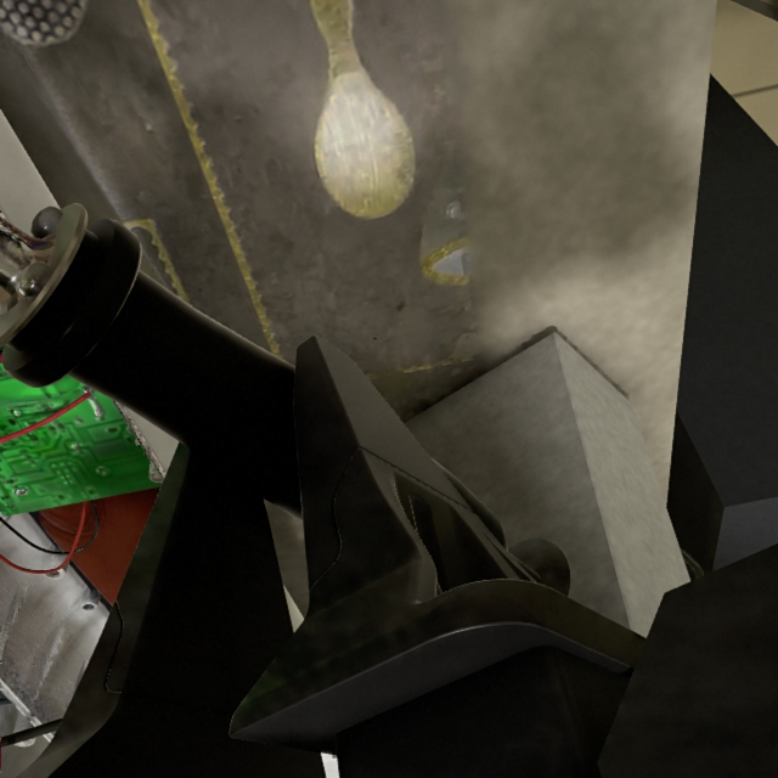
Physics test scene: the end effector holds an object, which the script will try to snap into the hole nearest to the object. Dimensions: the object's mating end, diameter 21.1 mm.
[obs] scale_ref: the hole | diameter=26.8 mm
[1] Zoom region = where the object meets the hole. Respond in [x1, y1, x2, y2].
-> [390, 478, 690, 778]
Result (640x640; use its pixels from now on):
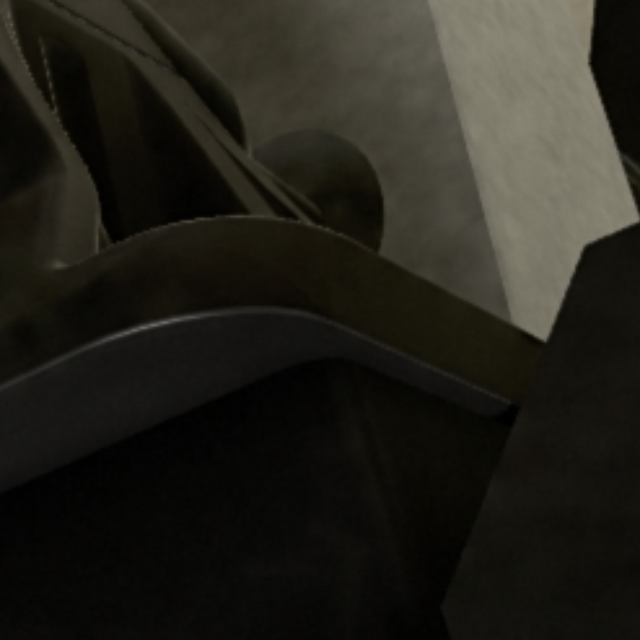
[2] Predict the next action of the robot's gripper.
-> Tilt the object's tail end 3° to the far side, pivoting on its leading end. Shift the object 15 mm to the far side. Then slide it straight in.
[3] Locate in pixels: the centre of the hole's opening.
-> [291, 231]
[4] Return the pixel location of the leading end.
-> [296, 231]
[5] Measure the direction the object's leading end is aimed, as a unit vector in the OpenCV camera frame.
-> [0.64, 0.48, 0.60]
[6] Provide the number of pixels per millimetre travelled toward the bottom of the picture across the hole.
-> 8.1
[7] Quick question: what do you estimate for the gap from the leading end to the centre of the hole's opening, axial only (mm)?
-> 18 mm
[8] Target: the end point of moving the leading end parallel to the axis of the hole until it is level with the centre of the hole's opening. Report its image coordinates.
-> [382, 282]
